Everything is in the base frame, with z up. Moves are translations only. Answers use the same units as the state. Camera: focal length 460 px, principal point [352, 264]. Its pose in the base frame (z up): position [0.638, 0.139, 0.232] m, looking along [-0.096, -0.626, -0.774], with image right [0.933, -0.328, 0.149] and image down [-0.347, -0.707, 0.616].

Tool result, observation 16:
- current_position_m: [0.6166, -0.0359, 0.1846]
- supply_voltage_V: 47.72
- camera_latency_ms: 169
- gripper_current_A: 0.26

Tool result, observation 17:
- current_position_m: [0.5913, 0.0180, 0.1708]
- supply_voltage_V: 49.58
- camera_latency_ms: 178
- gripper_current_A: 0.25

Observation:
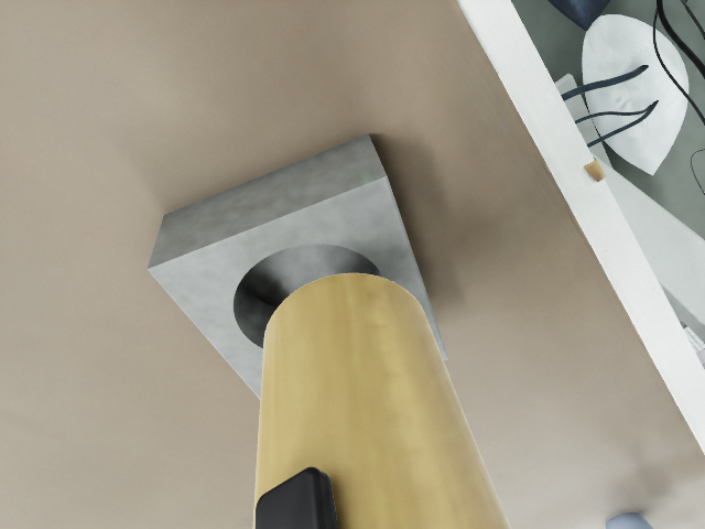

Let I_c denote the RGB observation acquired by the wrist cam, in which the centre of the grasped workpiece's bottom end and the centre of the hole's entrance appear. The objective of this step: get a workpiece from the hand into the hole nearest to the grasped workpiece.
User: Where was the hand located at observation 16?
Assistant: [0.6166, -0.0359, 0.1846]
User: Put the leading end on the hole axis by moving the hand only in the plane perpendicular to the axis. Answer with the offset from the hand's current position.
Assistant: [-0.0149, 0.0028, 0.0000]
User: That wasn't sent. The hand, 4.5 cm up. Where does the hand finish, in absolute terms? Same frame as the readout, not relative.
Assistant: [0.5913, 0.0180, 0.2158]
